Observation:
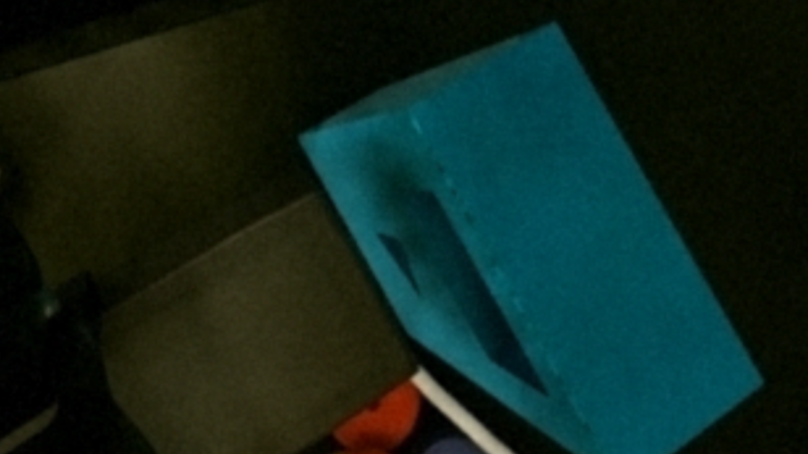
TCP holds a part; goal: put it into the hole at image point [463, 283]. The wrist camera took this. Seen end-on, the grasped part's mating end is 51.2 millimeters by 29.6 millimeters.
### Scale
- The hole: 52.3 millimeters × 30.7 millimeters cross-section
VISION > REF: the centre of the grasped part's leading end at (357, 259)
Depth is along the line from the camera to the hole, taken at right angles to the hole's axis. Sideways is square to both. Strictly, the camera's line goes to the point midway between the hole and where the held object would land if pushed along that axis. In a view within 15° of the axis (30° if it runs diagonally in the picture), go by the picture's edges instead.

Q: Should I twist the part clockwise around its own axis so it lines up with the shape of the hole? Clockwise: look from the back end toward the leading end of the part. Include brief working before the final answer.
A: Across its leading end, its midline runs from (309, 171) to (403, 343)
Matched to the hole, that would run from (306, 169) to (408, 350)
So it's rolled about 10° clockwise
Answer: no
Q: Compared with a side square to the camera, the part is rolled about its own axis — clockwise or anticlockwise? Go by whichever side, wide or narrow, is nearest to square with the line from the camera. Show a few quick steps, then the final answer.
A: Across its leading end, its midline runs from (309, 171) to (403, 343)
Square to the camera, that would run from (304, 170) to (414, 355)
So it's rolled about 23° clockwise
Answer: clockwise
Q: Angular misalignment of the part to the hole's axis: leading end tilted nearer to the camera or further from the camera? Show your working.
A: If it were straight, the part would be seen about 81° from end-on
It's seen about 85° from end-on
Its back end leans 85 - 81 = 4° further from the camera, so its leading end points nearer to the camera
Answer: nearer
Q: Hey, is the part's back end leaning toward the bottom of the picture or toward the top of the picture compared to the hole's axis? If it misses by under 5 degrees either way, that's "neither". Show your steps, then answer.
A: Leading end at (357, 259)
50 mm back along its center line: (173, 371)
If it were straight, that would be at (172, 375)
The difference has a component of 3.7 px toward the top of the picture
At about 4.53 px/mm, that's 3.7 / 4.53 = 0.8 mm
Its back end leans asin(0.8 / 50) = 1° that way, so its leading end points toward the bottom of the picture
Answer: neither
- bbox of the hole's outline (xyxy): [391, 187, 551, 399]
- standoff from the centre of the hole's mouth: 19.7 mm
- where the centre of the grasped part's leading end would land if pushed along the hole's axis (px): (424, 217)
